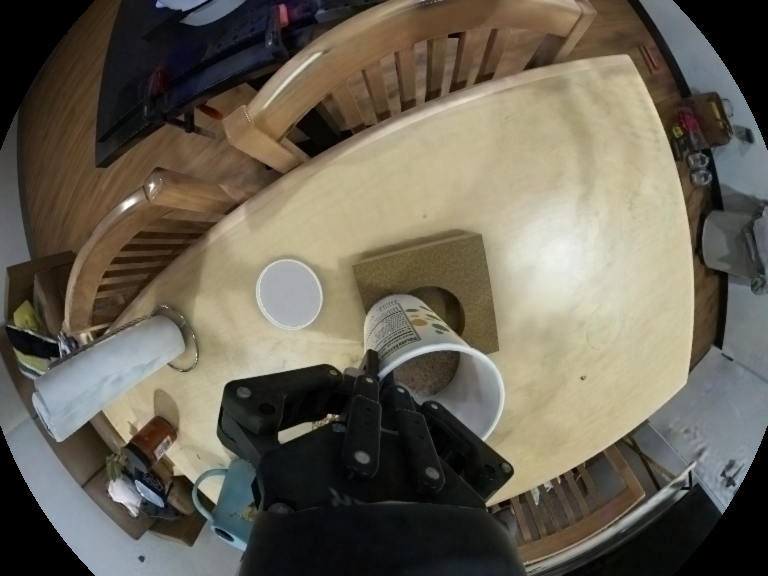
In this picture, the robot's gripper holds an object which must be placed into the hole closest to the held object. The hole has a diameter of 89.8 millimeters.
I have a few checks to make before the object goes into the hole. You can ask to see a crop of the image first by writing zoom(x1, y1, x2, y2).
zoom(260, 180, 520, 440)
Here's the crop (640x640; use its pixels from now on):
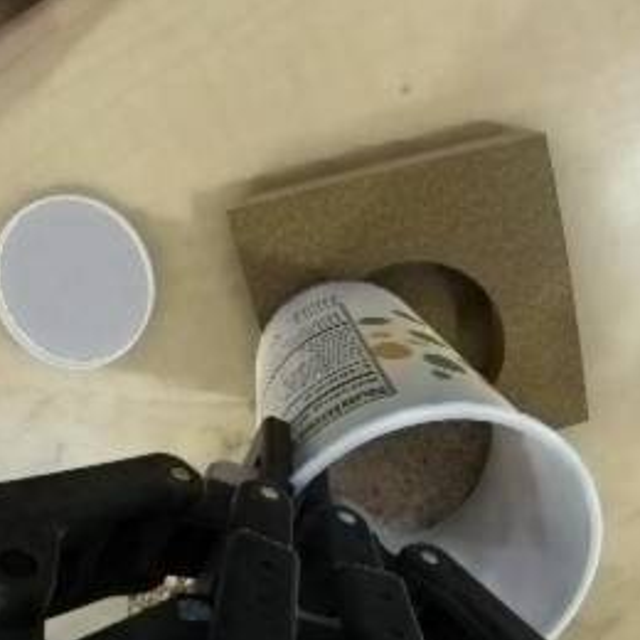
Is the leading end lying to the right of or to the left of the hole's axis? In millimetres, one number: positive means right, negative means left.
-34.5
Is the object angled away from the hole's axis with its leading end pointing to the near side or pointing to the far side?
Far side
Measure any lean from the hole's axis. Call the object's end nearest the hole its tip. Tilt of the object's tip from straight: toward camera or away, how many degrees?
Away, 5°
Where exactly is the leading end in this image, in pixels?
(344, 368)
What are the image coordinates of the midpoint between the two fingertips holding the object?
(278, 458)
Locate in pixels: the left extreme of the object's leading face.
(254, 384)
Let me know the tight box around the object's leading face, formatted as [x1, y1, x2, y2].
[255, 279, 430, 451]
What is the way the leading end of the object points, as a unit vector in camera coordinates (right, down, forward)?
[-0.07, -0.15, 0.99]
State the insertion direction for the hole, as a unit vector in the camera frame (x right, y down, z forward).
[0.05, -0.25, 0.97]
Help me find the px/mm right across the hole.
2.1
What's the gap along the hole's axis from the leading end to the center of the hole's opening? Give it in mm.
Hard to tell from this far: about 1 to 36 mm. A closer look would help.
